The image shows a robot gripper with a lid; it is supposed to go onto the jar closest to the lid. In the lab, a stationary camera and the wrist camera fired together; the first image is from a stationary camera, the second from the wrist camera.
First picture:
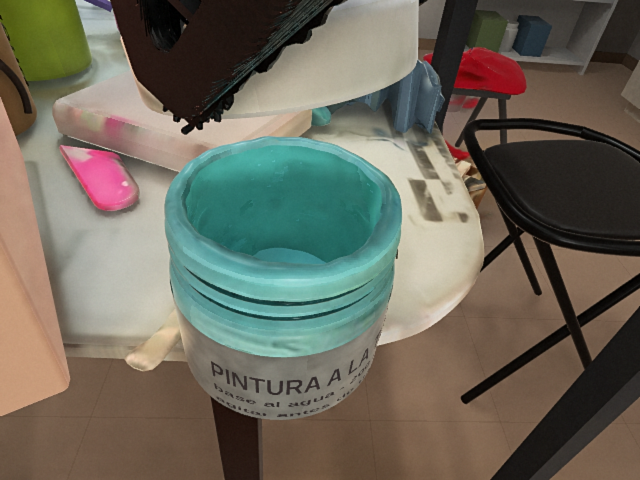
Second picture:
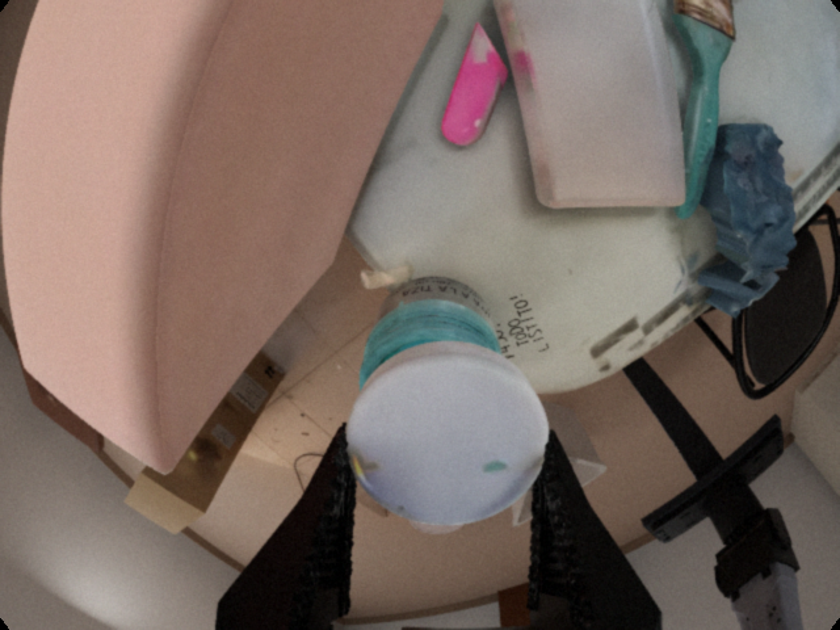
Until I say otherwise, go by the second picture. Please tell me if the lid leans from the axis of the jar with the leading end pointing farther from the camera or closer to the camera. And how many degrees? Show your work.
If it were straight, the lid would be seen about 43° from end-on
It's seen about 30° from end-on
Its tail end leans 43 - 30 = 13° closer to the camera, so its leading end points farther from the camera
=> 13° farther
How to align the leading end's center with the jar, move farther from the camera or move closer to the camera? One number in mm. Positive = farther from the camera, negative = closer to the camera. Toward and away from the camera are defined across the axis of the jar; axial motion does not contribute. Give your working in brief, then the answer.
The second picture: leading end at (446, 430), jar at (432, 398)
The first picture: leading end at (279, 71), jar at (287, 190)
Let g be the gap along the axis, d the offset away from the second picture's camera, and s the offset to the right in the second picture
s ≈ 6.0 mm
In the second picture it looks 11.8 mm out along the axis: 0.61 g + 0.79 d - 0.02 s = 11.8
In the first picture it looks 30.2 mm out along the axis: 0.82 g - 0.34 d + 0.47 s = 30.2
Solving: g = 30.0 mm, d = -8.1 mm
=> 8.1
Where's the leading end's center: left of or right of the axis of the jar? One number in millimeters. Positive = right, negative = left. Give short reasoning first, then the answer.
Leading end at (446, 430), jar at (432, 398)
Gap along the axis ≈ 30.1 mm
Pushed straight on, it lands at (445, 383)
Its miss has a component of 13.7 px right
Scale that way ≈ 2.27 px/mm
Offset = 13.7 / 2.27 = 6.0 mm
=> 6.0
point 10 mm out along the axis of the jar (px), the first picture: (288, 160)
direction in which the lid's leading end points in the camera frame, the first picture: [0.11, 0.82, 0.56]
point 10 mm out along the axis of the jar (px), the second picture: (431, 412)
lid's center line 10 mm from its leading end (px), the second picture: (447, 444)
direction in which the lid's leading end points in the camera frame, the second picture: [0.06, -0.19, 0.98]
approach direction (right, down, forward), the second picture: [0.05, -0.41, 0.91]
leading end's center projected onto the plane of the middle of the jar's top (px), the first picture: (278, 172)
